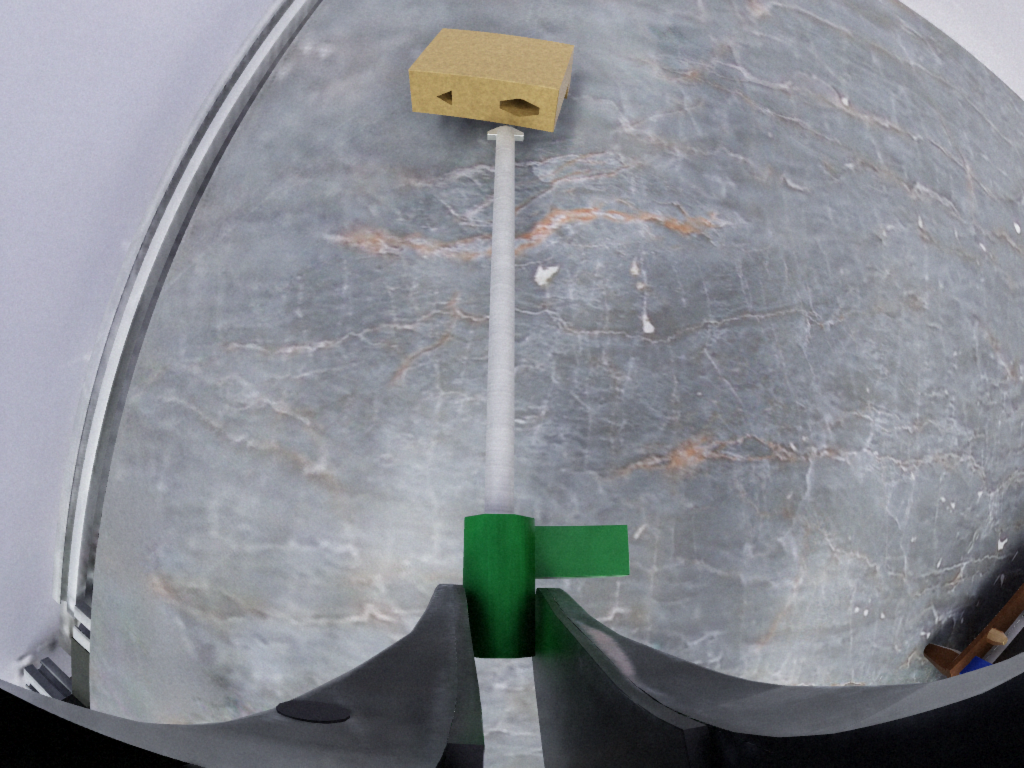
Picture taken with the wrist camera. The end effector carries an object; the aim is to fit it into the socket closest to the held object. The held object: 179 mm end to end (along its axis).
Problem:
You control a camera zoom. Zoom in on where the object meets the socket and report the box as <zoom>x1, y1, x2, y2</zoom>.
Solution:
<zoom>440, 60, 580, 200</zoom>
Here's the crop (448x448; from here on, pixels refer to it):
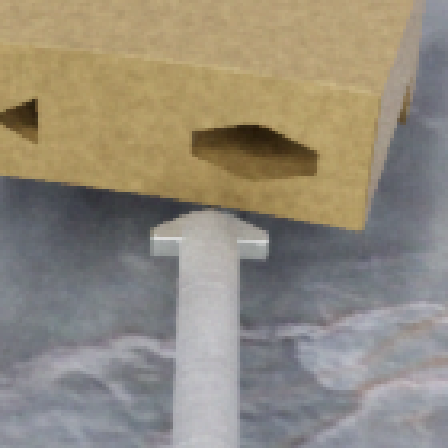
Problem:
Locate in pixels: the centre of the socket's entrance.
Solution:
(253, 152)
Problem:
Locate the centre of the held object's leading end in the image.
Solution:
(209, 219)
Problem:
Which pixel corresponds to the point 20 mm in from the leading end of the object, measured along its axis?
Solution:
(207, 316)
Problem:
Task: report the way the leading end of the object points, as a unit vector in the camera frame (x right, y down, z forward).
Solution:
[0.00, -0.90, 0.44]
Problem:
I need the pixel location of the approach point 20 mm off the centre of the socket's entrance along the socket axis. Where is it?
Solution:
(215, 243)
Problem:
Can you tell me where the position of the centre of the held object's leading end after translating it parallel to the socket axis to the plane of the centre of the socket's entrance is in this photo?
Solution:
(215, 206)
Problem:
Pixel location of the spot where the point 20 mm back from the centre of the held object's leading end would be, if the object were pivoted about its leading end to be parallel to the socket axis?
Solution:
(169, 314)
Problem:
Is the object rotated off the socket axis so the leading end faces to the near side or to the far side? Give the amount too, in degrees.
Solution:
4° to the far side
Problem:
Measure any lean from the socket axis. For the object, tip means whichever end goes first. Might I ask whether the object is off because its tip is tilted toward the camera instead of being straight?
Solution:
No
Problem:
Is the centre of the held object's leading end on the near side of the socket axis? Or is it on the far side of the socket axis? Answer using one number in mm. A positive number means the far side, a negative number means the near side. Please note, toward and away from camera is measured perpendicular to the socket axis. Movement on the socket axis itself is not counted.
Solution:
10.0
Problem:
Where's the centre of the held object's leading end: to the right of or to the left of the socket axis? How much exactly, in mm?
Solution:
1.7 mm left
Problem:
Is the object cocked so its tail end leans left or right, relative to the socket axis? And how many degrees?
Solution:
12° right
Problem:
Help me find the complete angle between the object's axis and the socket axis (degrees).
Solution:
13
